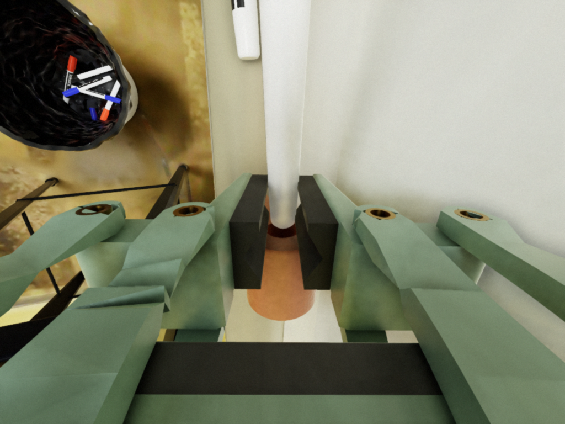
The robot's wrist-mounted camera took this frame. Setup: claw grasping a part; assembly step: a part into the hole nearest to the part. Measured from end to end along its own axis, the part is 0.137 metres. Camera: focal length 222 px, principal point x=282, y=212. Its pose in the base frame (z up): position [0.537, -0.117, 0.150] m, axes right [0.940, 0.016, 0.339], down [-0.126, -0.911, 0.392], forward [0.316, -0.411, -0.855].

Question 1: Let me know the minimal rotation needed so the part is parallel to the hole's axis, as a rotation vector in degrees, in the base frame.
[-19, 0, -8]
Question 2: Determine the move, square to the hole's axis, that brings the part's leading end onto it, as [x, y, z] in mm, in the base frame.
[-0.1, 0.0, -0.2]
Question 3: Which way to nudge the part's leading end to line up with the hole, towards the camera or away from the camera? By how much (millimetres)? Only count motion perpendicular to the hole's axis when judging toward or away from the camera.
0 mm
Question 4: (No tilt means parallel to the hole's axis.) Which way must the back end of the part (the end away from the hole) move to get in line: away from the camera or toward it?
Away from the camera
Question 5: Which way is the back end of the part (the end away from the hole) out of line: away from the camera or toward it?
Toward it
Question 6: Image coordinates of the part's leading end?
x=283, y=221
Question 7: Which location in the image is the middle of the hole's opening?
x=282, y=229
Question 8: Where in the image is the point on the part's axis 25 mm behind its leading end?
x=283, y=179
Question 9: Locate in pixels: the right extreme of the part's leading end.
x=295, y=221
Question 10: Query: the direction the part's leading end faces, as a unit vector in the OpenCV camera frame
[0.00, 0.71, 0.70]
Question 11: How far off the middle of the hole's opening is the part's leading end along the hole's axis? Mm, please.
5 mm
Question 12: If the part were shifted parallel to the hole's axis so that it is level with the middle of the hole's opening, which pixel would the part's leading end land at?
x=282, y=229
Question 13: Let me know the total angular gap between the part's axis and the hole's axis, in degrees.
20
